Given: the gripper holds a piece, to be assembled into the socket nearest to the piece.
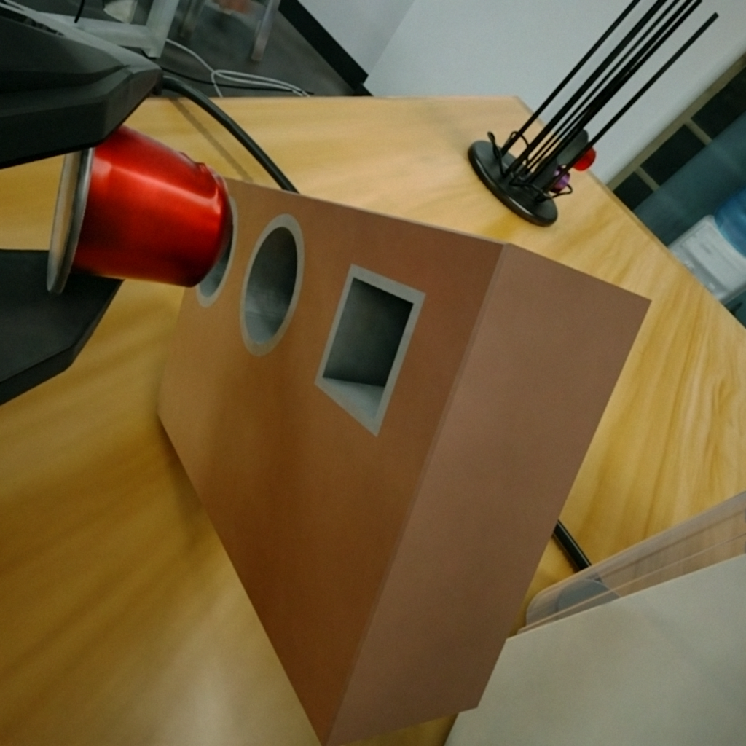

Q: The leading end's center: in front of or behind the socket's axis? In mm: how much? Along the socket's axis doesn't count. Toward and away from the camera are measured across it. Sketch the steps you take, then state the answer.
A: Leading end at (222, 233), socket at (268, 285)
Gap along the axis ≈ 17.4 mm
Pushed straight in, it lands at (298, 256)
Its miss has a component of 22.1 px toward the viewer
Scale that way ≈ 1.81 px/mm
Offset = 22.1 / 1.81 = 12.2 mm
Final answer: 12.2 mm in front

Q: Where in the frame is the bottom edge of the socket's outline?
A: (255, 342)

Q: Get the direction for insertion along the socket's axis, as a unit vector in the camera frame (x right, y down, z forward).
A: [0.81, 0.14, 0.57]

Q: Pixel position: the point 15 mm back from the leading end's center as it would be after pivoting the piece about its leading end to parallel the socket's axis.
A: (144, 210)

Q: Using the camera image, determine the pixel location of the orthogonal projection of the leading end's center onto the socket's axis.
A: (196, 267)
